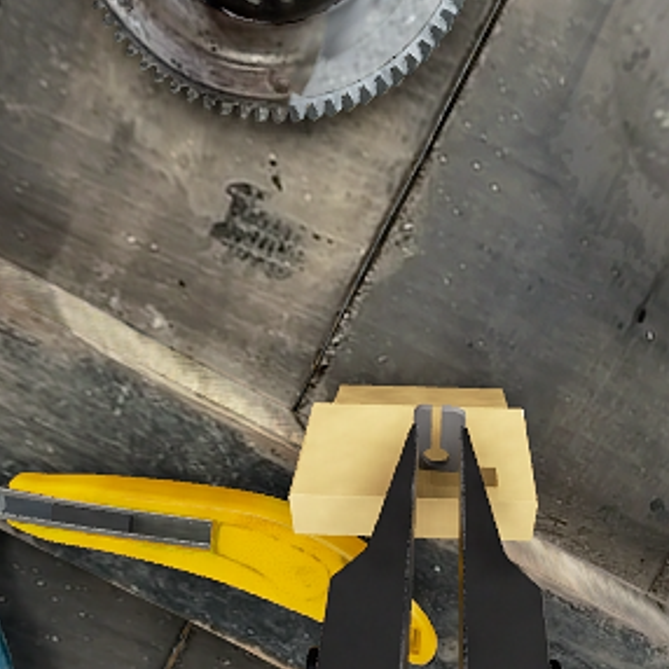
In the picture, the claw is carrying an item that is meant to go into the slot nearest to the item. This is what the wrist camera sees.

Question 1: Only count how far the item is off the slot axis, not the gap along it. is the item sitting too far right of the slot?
no
